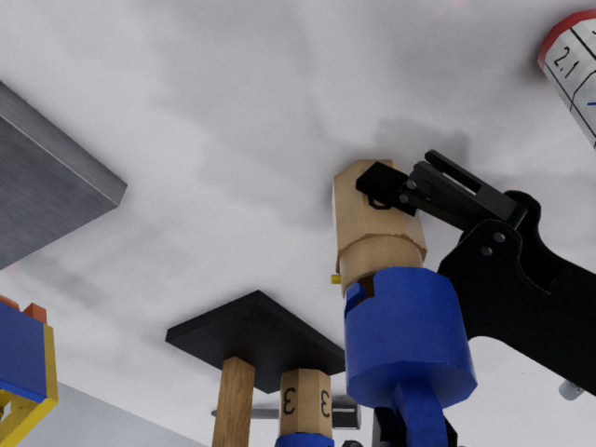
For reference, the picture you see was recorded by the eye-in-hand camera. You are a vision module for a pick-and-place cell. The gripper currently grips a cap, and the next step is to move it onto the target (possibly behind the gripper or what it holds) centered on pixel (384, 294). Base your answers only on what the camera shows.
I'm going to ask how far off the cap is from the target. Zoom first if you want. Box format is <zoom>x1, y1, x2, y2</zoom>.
<zoom>286, 137, 596, 447</zoom>
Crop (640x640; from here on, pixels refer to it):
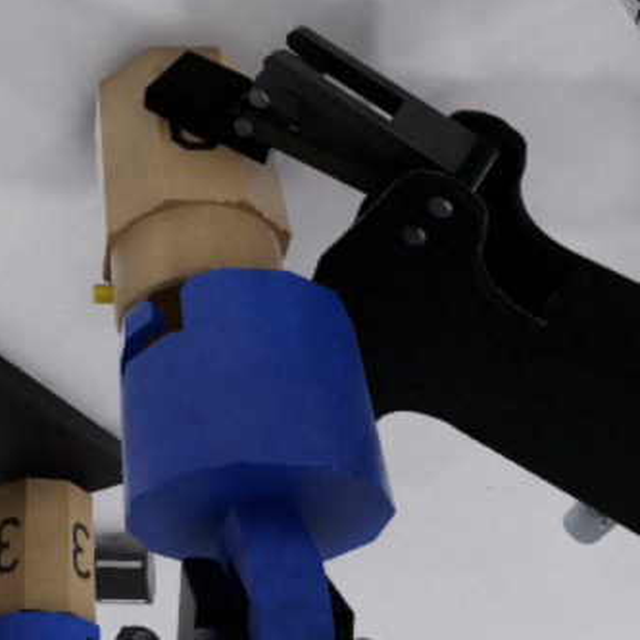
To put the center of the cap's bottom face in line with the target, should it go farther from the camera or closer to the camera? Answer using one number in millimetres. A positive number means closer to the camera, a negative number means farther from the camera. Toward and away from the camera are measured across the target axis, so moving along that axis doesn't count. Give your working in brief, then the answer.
Leading end at (232, 335), target at (202, 324)
Gap along the axis ≈ 4.6 mm
Pushed straight on, it lands at (230, 317)
Its miss has a component of 4.8 px closer to the camera
Scale that way ≈ 2.54 px/mm
Offset = 4.8 / 2.54 = 1.9 mm
Final answer: -1.9
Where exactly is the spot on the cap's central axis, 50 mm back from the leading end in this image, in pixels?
(263, 570)
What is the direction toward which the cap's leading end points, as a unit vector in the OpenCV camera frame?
[0.04, -0.74, 0.68]
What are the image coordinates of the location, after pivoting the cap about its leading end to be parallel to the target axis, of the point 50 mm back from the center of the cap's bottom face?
(267, 571)
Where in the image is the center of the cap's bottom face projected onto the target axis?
(205, 342)
